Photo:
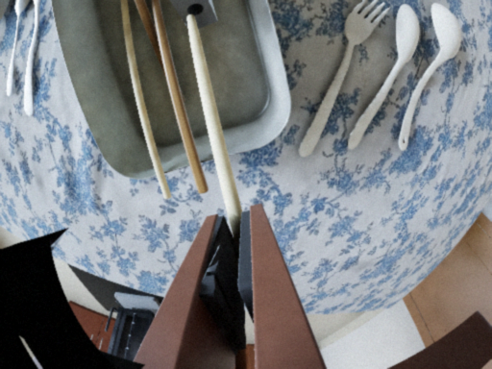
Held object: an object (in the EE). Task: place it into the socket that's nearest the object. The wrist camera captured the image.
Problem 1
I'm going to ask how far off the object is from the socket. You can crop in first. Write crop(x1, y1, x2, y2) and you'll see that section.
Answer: crop(160, 0, 260, 100)
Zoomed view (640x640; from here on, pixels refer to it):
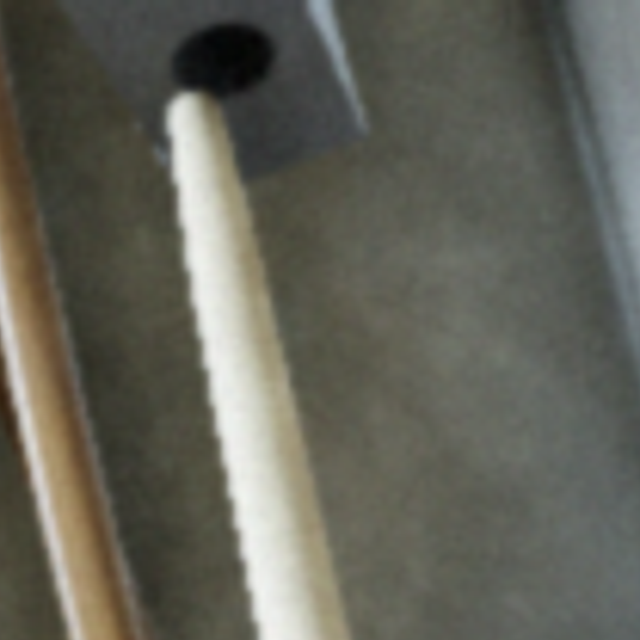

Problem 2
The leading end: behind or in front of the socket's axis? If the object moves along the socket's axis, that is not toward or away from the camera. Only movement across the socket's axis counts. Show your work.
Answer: Leading end at [192, 104], socket at [223, 61]
Gap along the axis ≈ 1.0 mm
Pushed straight in, it lands at [191, 96]
Its miss has a component of 28.1 px away from the viewer
Scale that way ≈ 8.93 px/mm
Offset = 28.1 / 8.93 = 3.1 mm
Final answer: behind

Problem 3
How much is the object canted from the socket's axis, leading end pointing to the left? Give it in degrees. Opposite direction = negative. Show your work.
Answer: Leading end at [192, 104]
50 mm back along its center line: [301, 622]
If it were straight, that would be at [297, 624]
The difference has a component of 4.7 px to the right
At about 16.3 px/mm, that's 4.7 / 16.3 = 0.3 mm
Its rear end leans asin(0.3 / 50) = 0° that way
Final answer: 0
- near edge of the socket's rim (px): [216, 24]
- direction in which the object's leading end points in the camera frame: [-0.24, -0.97, 0.04]
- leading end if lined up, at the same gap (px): [224, 68]
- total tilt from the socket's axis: 0°
